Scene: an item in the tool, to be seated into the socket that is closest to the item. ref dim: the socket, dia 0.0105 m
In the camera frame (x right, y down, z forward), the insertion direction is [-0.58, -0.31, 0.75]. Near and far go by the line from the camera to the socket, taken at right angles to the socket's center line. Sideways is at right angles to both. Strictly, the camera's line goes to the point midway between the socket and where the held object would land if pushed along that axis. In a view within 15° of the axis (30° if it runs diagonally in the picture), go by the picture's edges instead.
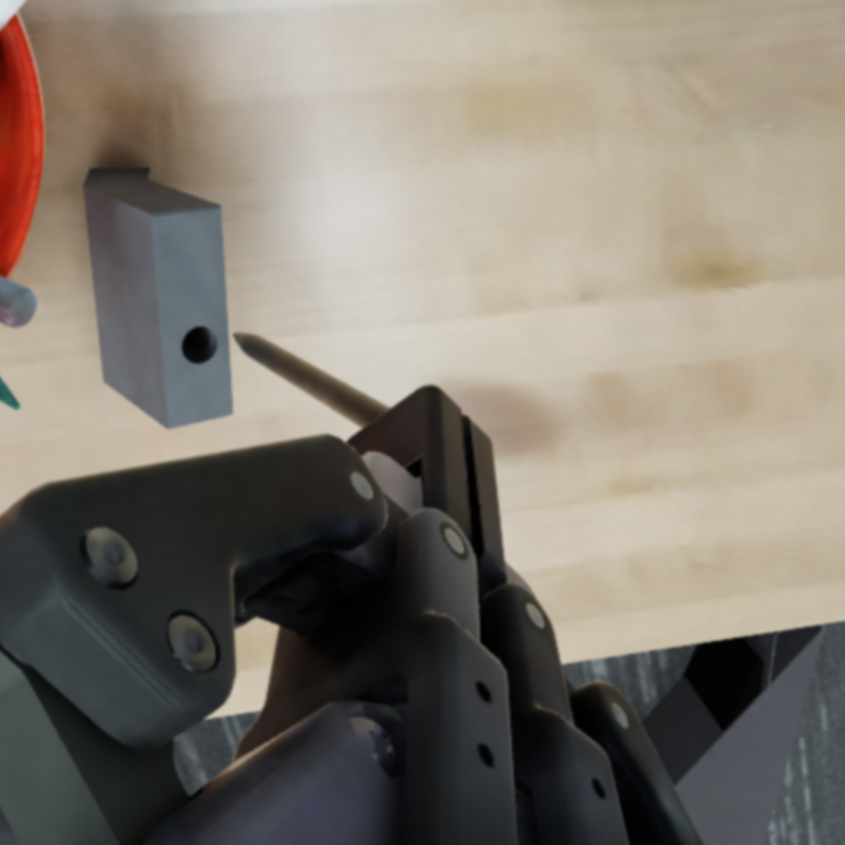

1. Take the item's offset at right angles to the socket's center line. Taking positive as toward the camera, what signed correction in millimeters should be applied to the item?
+7 mm
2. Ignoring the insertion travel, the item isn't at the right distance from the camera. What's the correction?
Bring it closer to the camera.
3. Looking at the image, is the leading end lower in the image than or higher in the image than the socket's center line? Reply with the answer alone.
Higher
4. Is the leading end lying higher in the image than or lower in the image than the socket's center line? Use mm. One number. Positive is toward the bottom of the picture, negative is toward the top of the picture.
-7
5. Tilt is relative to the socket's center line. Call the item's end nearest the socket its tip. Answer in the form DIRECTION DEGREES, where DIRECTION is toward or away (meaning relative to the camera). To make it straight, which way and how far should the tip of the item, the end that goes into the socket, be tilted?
toward 15
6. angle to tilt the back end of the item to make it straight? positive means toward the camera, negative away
-15°
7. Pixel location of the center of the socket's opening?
[199, 345]
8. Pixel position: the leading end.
[235, 335]
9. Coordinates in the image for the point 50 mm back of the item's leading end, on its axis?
[284, 363]
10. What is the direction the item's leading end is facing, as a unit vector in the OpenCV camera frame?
[-0.38, -0.21, 0.90]
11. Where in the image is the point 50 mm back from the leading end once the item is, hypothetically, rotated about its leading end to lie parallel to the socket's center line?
[329, 385]
